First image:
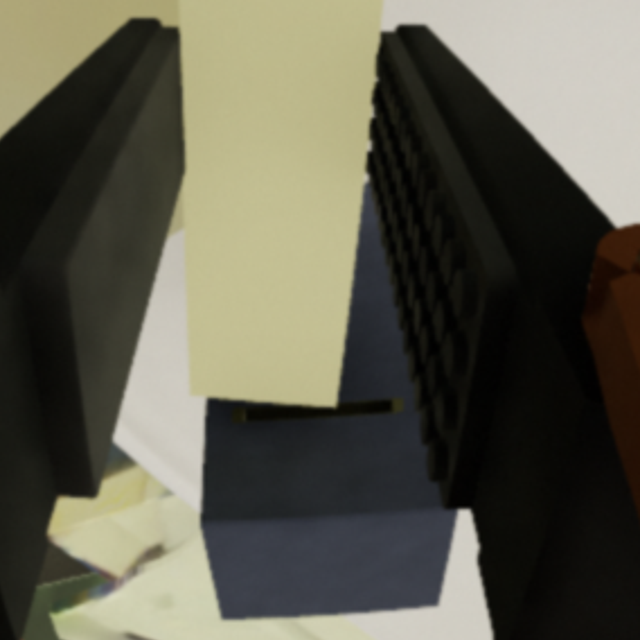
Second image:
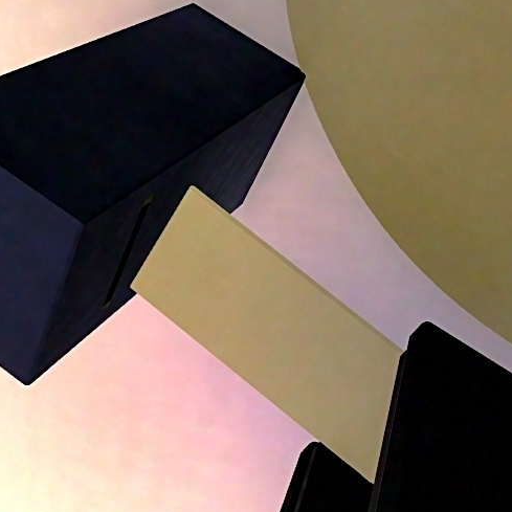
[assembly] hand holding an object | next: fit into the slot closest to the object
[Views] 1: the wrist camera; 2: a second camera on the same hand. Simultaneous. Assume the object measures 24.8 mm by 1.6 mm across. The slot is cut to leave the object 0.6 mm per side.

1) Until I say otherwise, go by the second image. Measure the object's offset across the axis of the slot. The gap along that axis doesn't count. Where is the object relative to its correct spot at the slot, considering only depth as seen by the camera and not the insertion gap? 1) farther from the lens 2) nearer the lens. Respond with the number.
2
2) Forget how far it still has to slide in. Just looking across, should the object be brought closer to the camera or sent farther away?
farther away
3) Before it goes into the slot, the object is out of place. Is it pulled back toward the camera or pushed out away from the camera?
Pulled back
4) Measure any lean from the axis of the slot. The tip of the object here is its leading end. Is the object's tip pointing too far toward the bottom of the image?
No
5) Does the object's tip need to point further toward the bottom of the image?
Yes
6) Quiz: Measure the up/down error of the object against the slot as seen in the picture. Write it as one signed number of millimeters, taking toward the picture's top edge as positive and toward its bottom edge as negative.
+6.4 mm
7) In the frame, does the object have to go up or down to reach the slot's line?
It has to go down in the frame.
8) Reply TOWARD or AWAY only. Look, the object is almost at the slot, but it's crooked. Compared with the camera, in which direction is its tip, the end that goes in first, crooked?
TOWARD
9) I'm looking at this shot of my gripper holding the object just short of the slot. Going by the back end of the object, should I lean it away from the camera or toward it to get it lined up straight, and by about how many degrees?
Toward the camera, 3°
